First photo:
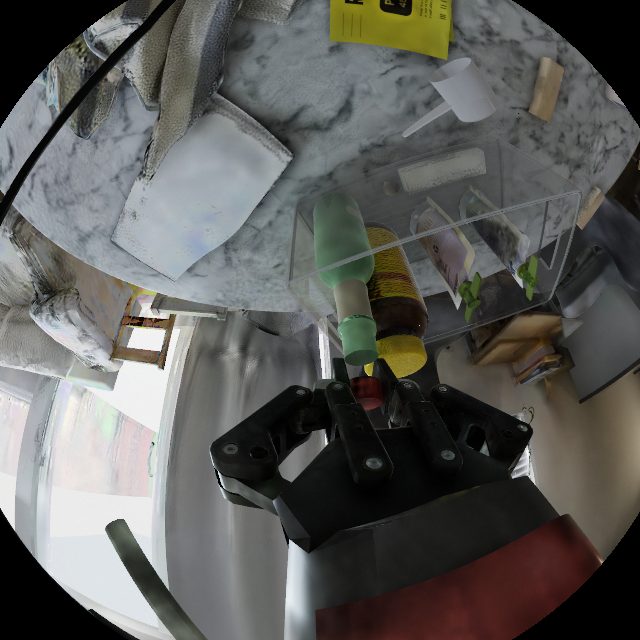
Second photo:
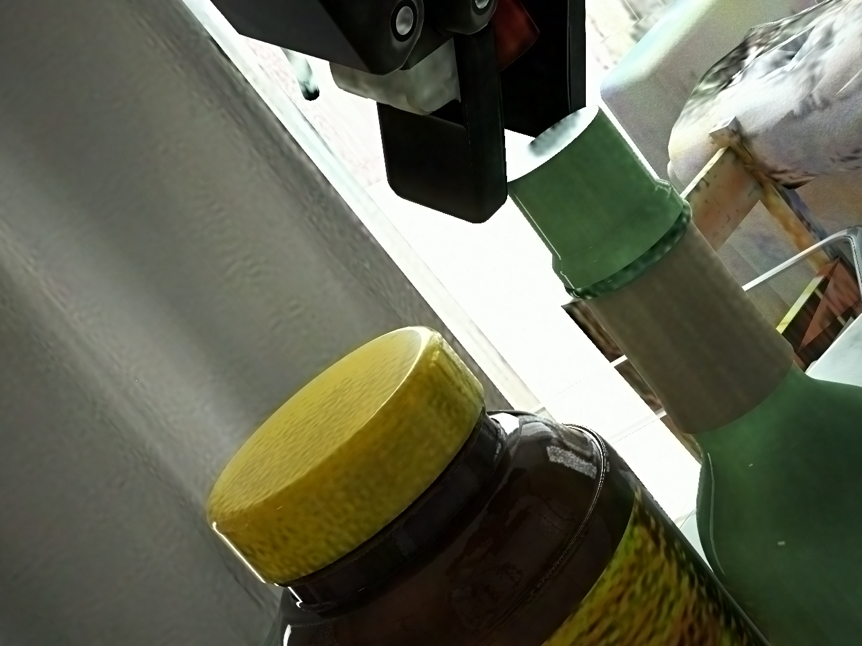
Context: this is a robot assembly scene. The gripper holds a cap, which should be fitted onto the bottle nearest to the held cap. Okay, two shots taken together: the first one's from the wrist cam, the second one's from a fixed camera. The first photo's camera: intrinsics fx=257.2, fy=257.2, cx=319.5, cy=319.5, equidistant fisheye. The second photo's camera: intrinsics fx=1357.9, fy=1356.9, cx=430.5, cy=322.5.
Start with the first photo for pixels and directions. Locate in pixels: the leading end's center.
(361, 384)
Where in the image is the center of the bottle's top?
(361, 358)
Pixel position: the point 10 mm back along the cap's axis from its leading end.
(362, 399)
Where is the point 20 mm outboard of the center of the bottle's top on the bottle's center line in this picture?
(365, 387)
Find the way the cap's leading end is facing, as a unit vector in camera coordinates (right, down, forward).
[-0.02, -0.76, 0.65]
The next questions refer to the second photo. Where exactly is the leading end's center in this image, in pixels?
(483, 69)
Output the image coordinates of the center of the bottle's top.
(548, 143)
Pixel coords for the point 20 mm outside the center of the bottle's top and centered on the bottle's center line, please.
(478, 50)
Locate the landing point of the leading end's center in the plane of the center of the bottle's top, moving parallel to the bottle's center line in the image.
(539, 144)
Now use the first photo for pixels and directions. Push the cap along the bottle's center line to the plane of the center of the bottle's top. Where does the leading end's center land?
(358, 361)
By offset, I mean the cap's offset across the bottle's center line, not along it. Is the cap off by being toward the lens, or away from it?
Away from the lens, 3.0 mm.
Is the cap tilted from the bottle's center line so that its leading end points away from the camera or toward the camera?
Away
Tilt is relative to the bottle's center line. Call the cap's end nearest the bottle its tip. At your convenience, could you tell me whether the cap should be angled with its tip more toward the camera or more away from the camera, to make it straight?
Toward
